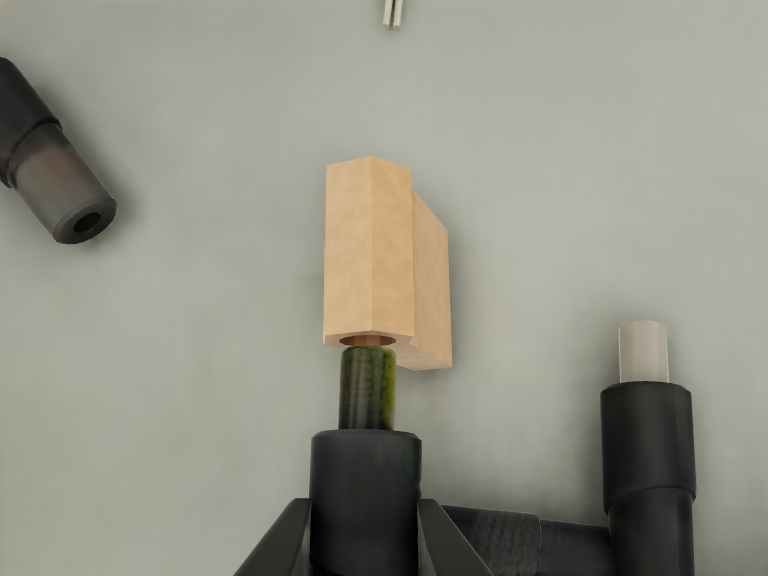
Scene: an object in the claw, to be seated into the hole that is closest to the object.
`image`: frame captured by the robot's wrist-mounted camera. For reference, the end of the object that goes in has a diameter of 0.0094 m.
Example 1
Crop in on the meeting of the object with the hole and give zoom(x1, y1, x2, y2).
zoom(230, 260, 520, 550)
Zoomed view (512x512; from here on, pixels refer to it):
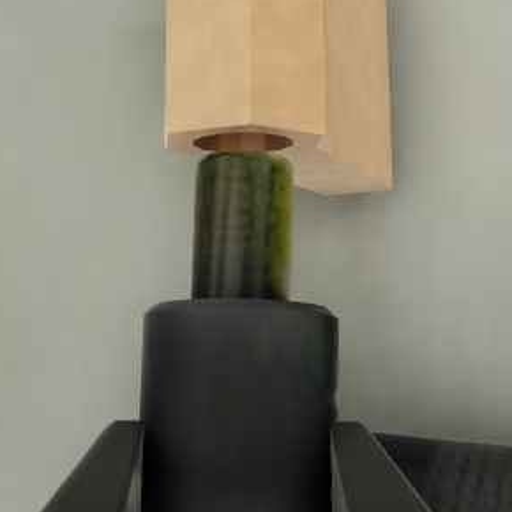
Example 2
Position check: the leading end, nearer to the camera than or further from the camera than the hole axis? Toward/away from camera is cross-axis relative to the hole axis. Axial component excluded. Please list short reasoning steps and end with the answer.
Leading end at (244, 160), hole at (243, 143)
Gap along the axis ≈ 2.3 mm
Pushed straight in, it lands at (244, 136)
Its miss has a component of 6.8 px nearer to the camera
Scale that way ≈ 2.15 px/mm
Offset = 6.8 / 2.15 = 3.2 mm
Answer: Nearer
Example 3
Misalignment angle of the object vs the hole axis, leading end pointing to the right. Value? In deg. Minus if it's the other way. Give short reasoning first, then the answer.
Leading end at (244, 160)
30 mm back along its center line: (236, 494)
If it were straight, that would be at (246, 494)
The difference has a component of 9.1 px to the left
At about 11.34 px/mm, that's 9.1 / 11.34 = 0.8 mm
Its tail end leans asin(0.8 / 30) = 2° that way, so its leading end points to the right
Answer: 2
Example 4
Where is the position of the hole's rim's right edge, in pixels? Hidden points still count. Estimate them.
(294, 142)
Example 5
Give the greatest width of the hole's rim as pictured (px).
101 px
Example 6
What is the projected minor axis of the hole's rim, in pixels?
21 px
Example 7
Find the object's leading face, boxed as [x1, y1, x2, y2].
[196, 149, 293, 170]
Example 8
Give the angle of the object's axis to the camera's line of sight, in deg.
77°
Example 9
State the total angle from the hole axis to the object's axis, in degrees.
2°
